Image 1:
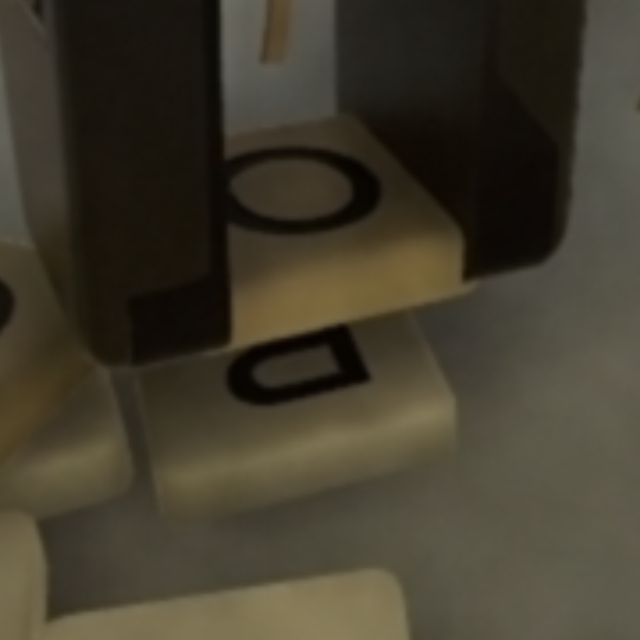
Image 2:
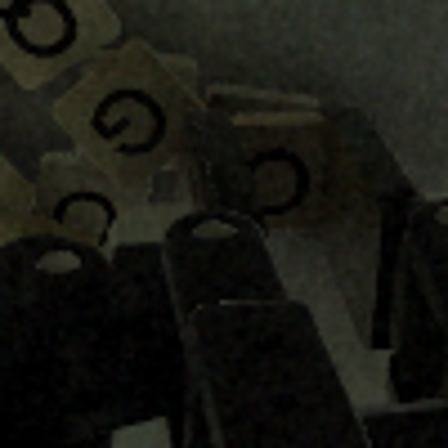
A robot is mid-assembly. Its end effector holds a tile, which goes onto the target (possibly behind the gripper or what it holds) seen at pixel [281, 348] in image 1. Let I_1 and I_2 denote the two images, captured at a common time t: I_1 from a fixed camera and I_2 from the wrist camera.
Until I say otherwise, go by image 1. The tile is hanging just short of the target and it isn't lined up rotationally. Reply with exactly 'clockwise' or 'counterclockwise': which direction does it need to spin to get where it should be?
clockwise

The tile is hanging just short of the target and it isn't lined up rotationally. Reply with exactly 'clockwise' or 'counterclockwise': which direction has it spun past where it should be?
counterclockwise

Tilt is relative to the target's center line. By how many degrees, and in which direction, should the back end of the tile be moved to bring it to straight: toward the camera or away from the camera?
3°, toward the camera

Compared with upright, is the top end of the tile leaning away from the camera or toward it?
away

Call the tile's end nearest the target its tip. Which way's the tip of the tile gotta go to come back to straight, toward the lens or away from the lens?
Away

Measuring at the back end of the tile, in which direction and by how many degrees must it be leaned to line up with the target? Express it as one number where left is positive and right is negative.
+4°

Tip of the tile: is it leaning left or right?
Left.

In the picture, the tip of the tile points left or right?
left

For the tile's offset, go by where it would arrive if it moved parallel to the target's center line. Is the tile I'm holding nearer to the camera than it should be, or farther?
It's farther than it should be.

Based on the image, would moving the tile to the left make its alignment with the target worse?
No

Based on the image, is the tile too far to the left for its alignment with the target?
No

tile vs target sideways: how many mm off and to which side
1.1 mm, right
